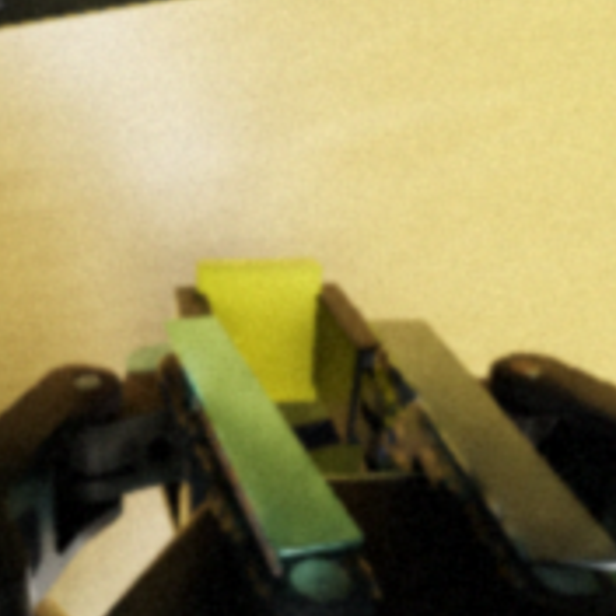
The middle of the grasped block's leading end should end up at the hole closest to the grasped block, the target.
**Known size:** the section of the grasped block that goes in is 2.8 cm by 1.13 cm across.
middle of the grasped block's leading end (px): [253, 394]
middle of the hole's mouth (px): [327, 432]
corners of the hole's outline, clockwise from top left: [262, 434], [371, 410], [394, 429], [278, 456]
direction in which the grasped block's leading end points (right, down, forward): [0.01, 0.98, 0.20]
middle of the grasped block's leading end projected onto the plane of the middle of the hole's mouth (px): [261, 444]
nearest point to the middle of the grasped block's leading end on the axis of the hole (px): [320, 382]
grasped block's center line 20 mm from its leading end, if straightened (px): [242, 316]
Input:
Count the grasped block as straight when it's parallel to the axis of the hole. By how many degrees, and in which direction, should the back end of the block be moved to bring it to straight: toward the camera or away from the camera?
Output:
4.7°, toward the camera
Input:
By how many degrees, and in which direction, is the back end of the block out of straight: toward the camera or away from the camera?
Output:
4.7°, away from the camera
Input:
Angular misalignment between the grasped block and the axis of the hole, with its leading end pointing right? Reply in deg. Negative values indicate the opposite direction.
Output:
-8.9
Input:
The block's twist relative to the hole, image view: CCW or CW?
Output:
CW
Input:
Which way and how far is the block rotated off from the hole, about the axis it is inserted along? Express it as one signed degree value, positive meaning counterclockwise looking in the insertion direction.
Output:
-10.8°
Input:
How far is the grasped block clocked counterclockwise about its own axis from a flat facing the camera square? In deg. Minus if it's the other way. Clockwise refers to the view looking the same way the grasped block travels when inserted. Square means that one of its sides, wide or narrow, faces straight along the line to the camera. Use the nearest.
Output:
5.9
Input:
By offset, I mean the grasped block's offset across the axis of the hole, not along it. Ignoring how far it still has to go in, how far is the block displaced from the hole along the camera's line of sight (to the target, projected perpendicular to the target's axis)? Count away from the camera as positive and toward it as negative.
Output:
-3 mm
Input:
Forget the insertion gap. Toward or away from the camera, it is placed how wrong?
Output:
Too much toward the camera
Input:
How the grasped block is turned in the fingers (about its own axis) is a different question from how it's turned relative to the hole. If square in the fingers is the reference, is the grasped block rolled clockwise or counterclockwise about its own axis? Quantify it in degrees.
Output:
5.2° clockwise
